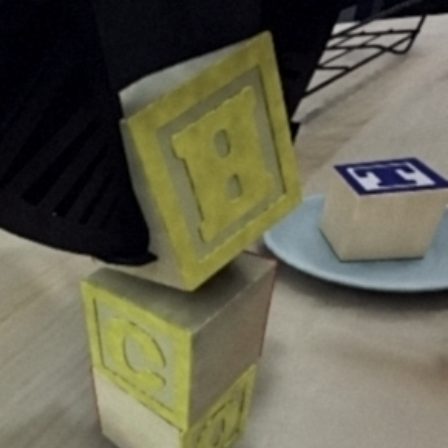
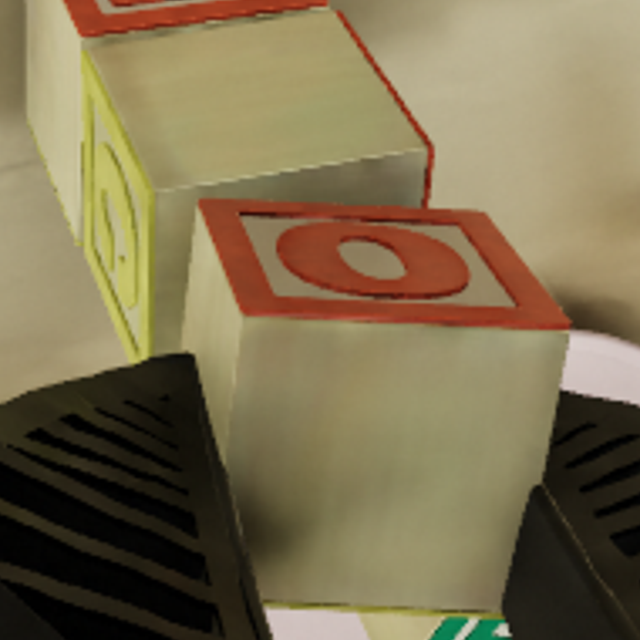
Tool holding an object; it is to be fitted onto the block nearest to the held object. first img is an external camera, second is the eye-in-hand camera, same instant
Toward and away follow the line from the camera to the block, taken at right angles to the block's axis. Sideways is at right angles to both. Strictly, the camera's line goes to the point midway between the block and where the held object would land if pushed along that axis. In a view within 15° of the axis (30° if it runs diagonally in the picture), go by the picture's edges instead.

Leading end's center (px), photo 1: (186, 236)
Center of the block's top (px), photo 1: (175, 269)
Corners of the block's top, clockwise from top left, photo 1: (81, 279), (165, 226), (277, 259), (190, 332)
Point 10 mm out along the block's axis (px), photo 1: (176, 228)
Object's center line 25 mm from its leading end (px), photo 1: (145, 115)
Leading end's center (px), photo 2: (321, 340)
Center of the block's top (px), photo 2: (287, 281)
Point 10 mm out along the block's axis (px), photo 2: (318, 339)
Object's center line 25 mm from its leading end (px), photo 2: (374, 450)
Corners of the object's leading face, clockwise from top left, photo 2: (197, 196), (485, 210), (439, 475), (166, 462)
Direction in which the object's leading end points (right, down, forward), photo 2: [0.03, -0.38, 0.92]
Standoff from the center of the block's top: 8.1 mm
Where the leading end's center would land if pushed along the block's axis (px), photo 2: (296, 292)
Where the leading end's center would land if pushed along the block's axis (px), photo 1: (185, 270)
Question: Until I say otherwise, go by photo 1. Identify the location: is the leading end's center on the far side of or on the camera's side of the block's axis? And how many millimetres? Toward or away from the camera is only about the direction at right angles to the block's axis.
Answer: Camera's side, 0.2 mm
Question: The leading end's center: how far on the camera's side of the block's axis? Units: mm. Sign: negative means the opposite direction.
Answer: 0.2
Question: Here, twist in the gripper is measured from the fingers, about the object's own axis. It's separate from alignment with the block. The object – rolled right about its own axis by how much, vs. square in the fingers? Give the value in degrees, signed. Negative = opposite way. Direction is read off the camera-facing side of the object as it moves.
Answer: 0
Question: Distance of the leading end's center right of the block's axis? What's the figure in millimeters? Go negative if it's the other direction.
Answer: 2.0
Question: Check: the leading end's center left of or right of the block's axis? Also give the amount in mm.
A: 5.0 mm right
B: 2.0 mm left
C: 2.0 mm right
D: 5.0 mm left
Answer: C
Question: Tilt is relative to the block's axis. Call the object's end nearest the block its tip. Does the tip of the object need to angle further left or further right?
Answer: Further left
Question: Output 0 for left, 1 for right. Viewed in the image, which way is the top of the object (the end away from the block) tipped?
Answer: 0
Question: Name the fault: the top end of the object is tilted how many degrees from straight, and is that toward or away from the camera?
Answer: 3 degrees away from the camera
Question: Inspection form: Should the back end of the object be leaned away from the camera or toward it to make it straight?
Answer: The back end should be leaned 3° toward the camera.
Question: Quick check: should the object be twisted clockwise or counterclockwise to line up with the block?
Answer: counterclockwise
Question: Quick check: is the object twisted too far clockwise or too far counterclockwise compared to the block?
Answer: clockwise
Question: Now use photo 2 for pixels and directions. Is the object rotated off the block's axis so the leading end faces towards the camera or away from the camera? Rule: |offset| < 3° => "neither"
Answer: Away
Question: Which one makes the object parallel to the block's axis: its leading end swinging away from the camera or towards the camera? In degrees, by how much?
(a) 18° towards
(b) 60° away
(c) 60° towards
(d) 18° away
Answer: a
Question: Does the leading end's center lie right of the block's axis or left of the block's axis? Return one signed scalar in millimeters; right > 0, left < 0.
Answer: 0.2
